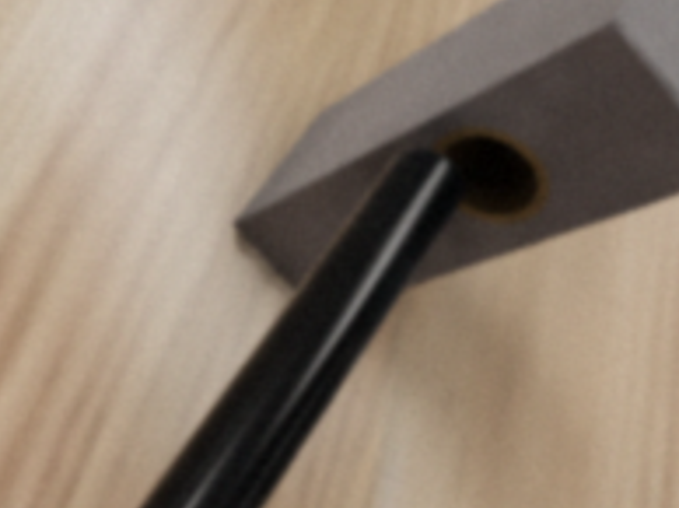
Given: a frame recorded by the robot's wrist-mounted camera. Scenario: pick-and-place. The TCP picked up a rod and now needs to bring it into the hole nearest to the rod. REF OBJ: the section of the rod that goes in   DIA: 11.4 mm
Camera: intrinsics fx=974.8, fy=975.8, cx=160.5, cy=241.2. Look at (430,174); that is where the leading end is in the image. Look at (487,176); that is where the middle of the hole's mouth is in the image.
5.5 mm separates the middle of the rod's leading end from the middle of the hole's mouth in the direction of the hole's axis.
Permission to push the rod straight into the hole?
Not yet. Tilt the rod's tail end 2.8° to the near side, pivoting on its leading end. Move the rod 6.9 mm right. Then slide it straight in.
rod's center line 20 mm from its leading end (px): (365,269)
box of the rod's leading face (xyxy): [393, 143, 468, 205]
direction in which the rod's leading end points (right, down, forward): [0.57, -0.66, 0.49]
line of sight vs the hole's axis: 44.0°
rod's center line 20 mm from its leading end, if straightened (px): (370,267)
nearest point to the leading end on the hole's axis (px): (473,200)
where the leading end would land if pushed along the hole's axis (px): (445,151)
